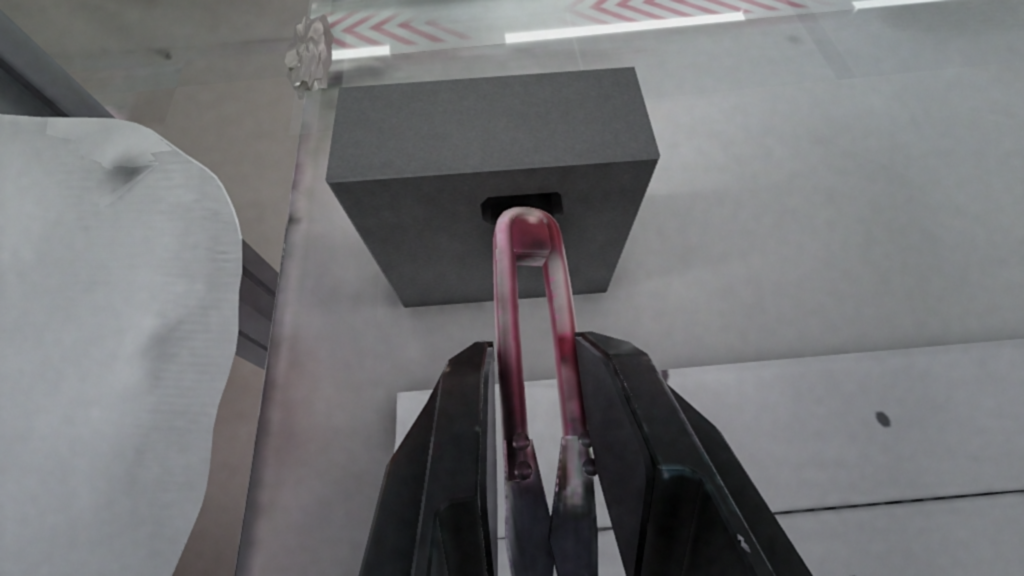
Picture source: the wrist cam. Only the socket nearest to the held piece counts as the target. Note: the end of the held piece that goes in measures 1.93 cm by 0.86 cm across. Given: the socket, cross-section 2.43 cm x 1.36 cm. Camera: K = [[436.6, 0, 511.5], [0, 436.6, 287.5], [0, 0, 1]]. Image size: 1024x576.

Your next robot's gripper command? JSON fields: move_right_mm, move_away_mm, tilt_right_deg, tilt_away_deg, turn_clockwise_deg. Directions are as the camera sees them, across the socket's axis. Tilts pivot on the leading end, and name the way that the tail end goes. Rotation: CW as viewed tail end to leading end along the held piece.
{"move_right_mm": -0.7, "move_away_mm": 0.2, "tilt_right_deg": 1, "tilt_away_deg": 1, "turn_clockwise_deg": -13}
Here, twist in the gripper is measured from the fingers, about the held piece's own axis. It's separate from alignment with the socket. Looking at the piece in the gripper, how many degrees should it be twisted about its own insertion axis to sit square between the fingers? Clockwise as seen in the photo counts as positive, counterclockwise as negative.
-13.5°
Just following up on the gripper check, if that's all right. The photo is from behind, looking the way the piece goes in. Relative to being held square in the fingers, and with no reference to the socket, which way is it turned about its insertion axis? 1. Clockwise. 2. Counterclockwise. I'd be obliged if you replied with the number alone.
1
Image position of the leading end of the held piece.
(525, 212)
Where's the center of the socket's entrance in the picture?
(522, 209)
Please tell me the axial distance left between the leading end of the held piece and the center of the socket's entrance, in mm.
1
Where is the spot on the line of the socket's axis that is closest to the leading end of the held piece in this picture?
(523, 212)
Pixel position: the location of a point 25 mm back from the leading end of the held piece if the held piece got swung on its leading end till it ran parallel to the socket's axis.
(533, 289)
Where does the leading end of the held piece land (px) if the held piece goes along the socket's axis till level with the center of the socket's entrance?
(525, 208)
